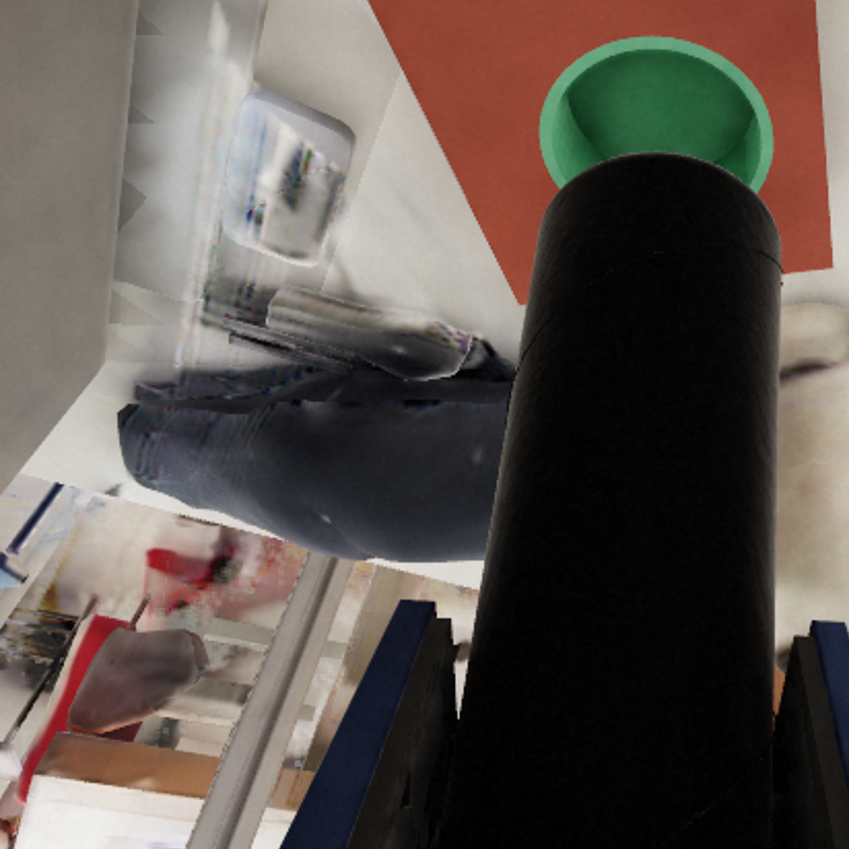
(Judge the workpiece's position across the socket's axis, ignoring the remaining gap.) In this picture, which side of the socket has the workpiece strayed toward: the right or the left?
It has strayed toward the right.
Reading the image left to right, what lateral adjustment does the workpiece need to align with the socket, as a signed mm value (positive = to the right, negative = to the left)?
-3 mm
